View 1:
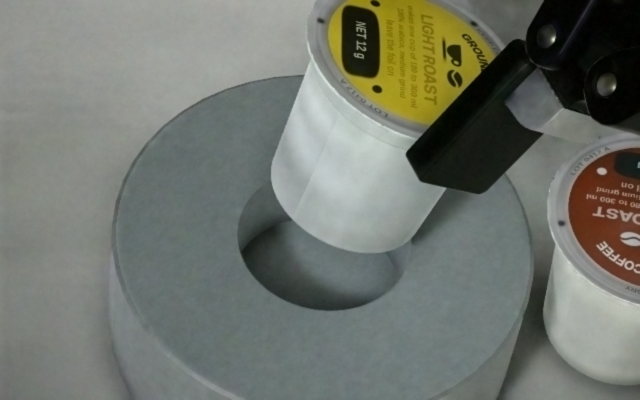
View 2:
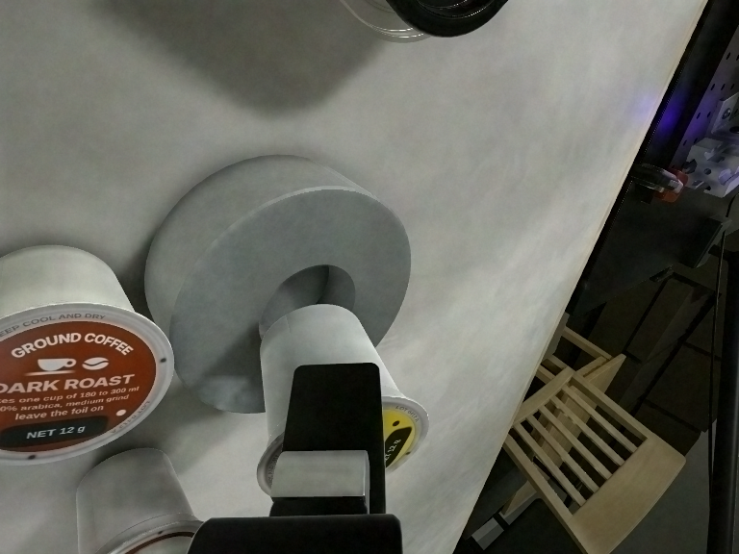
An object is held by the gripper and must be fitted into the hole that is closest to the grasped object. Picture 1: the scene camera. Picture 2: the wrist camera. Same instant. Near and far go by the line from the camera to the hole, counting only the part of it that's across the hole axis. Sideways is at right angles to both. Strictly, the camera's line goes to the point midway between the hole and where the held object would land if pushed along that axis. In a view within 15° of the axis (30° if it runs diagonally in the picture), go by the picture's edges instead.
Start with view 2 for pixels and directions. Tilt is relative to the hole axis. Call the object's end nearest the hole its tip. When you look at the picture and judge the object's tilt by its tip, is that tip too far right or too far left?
The tip is too far right.
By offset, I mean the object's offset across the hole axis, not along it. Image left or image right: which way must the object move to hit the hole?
Image right
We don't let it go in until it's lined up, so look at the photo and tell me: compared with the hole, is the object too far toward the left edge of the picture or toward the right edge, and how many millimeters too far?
Toward the left edge, 6.4 mm
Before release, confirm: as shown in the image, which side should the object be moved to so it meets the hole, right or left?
Right
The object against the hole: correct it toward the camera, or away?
toward the camera
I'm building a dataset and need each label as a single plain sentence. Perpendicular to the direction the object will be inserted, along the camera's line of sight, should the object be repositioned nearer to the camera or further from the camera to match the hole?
It should be repositioned nearer to the camera.
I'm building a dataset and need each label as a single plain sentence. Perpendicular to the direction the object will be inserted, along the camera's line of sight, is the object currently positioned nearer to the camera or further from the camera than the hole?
It is positioned further from the camera.
